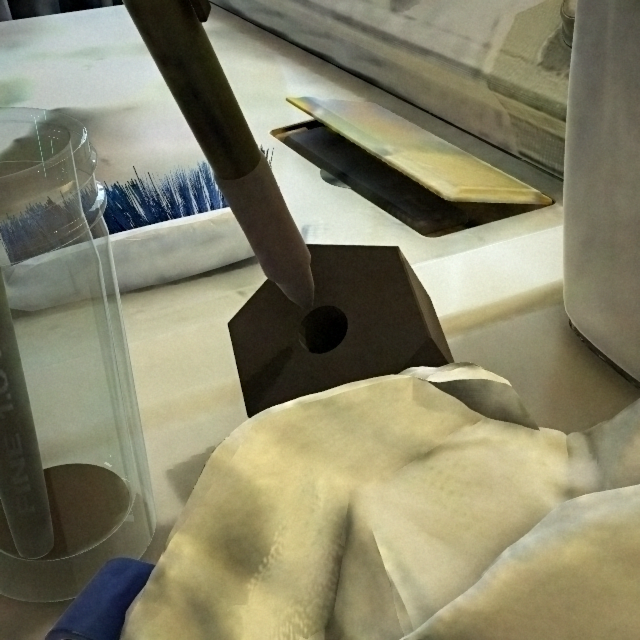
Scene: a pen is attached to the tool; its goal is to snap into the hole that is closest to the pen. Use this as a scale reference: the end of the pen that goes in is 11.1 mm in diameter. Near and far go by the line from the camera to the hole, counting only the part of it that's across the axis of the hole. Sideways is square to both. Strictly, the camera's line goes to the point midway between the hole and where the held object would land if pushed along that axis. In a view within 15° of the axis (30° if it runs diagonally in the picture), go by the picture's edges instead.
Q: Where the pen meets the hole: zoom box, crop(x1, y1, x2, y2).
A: crop(160, 190, 350, 380)
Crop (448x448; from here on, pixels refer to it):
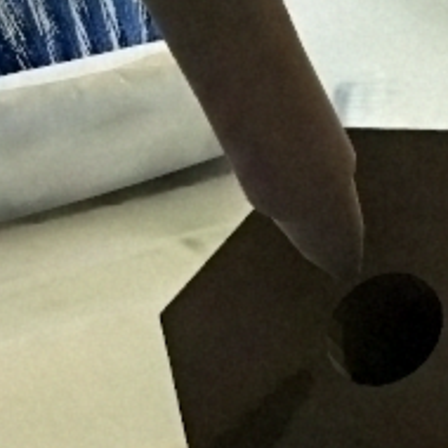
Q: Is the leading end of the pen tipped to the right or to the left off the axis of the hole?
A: left
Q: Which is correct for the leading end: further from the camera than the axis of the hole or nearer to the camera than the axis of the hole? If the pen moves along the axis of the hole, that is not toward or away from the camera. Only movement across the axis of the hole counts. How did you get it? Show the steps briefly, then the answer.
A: Leading end at (348, 270), hole at (384, 328)
Gap along the axis ≈ 5.9 mm
Pushed straight in, it lands at (371, 297)
Its miss has a component of 32.0 px further from the camera
Scale that way ≈ 7.98 px/mm
Offset = 32.0 / 7.98 = 4.0 mm
=> further
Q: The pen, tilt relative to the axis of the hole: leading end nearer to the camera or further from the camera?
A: nearer
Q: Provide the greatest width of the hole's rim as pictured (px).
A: 125
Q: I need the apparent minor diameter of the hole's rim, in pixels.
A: 102
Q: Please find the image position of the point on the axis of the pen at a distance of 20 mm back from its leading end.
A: (286, 145)
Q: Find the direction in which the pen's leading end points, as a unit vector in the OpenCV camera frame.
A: [0.28, 0.57, 0.77]
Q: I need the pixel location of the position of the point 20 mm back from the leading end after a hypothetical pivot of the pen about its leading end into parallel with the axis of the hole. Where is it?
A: (263, 172)
